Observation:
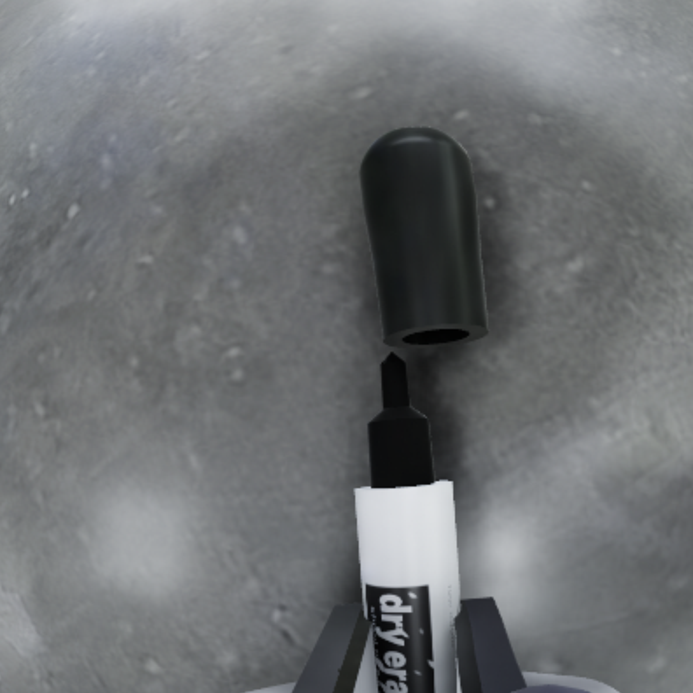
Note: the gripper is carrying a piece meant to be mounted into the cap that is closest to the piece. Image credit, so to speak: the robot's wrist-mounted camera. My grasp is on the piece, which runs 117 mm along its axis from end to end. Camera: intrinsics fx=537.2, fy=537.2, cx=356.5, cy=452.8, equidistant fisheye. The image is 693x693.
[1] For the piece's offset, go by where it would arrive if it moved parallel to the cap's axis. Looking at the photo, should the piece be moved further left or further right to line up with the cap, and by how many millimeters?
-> Further right, 7.0 mm

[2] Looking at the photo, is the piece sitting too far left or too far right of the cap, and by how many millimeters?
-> Too far left, 7.0 mm
